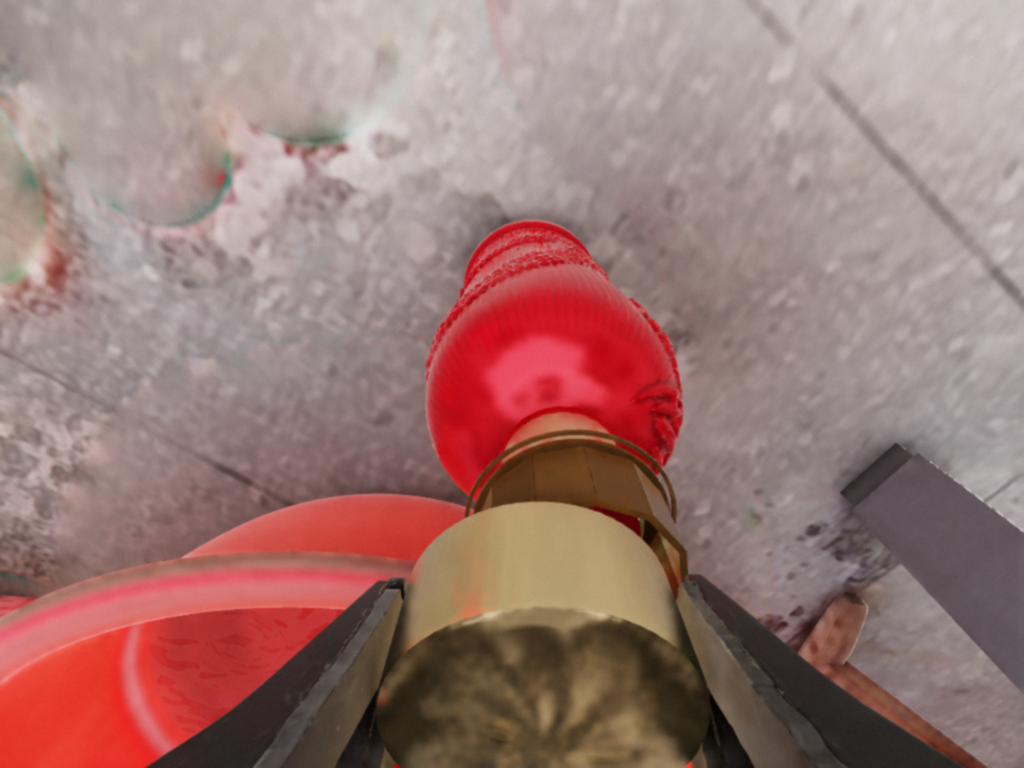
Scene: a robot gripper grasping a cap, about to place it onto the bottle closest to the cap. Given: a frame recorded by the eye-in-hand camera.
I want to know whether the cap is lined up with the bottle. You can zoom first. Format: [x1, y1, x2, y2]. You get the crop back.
[270, 208, 830, 768]
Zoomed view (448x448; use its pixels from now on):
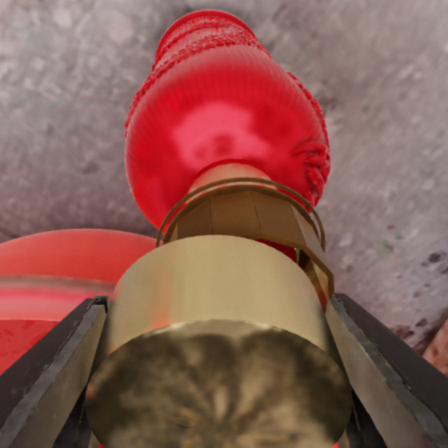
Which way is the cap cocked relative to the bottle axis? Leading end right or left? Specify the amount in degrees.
right, 1°
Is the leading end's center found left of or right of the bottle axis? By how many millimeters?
left, 8.8 mm
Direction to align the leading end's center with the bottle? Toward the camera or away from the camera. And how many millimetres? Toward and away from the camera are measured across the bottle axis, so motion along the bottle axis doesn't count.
away, 2.6 mm
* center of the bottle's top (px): (250, 304)
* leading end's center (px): (213, 317)
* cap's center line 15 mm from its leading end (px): (216, 379)
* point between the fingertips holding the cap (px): (215, 318)
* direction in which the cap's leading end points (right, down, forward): [0.01, -0.42, 0.91]
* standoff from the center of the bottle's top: 5.3 mm
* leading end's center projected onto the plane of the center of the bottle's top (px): (212, 300)
